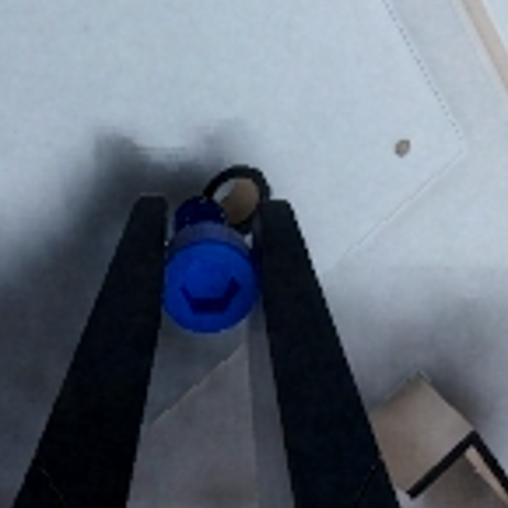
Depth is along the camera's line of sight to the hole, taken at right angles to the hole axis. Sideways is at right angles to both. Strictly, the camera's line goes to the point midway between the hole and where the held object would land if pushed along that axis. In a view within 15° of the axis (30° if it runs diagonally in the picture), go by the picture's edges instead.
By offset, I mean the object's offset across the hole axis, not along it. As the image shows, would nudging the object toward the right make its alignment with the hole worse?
No
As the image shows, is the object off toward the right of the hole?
No
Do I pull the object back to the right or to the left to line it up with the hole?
right
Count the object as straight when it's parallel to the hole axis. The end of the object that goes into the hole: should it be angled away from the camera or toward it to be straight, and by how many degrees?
Toward the camera, 20°
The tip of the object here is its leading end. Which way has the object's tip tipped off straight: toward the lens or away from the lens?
Away from the lens, by 20°.
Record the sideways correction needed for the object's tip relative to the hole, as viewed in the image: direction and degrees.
Left, 9°
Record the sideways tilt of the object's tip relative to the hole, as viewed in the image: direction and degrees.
Right, 9°
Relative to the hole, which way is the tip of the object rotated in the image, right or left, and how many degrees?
Right, 9 degrees
